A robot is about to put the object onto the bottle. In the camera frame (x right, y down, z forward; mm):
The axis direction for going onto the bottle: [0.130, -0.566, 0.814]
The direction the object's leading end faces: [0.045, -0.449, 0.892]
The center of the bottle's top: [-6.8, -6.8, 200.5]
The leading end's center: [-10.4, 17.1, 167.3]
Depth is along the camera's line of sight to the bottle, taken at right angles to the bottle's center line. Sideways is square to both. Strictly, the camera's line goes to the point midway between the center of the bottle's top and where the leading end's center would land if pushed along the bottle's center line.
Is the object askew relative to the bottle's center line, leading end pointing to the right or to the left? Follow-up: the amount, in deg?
2.7° left
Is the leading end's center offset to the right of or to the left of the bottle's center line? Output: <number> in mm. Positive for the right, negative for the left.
1.9
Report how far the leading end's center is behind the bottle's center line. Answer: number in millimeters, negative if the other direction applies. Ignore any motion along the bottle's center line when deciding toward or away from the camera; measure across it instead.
0.1
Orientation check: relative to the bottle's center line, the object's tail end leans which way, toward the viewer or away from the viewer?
toward
